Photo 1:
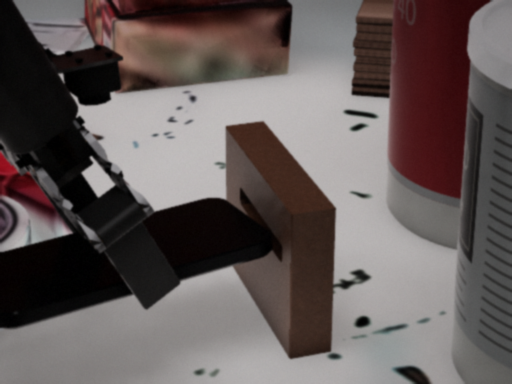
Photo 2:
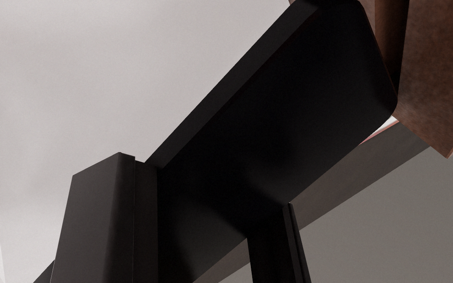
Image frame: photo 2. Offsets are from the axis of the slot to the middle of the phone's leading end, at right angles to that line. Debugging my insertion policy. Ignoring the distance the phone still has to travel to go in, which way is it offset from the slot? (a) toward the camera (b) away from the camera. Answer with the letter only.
a

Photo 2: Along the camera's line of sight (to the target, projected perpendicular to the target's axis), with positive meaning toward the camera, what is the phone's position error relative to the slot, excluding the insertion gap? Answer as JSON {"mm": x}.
{"mm": 2}

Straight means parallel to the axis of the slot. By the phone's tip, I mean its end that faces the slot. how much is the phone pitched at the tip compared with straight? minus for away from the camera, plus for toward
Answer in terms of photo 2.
+9°

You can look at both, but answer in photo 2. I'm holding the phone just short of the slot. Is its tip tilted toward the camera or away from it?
Toward the camera.

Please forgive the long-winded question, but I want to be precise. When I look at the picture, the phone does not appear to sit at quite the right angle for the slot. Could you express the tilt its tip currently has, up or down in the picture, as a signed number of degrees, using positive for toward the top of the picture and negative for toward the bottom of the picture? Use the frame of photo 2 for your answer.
+2°

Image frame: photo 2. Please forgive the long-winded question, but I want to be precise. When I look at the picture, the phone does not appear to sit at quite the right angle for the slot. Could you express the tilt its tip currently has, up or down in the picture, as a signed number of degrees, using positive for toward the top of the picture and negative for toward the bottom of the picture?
+2°
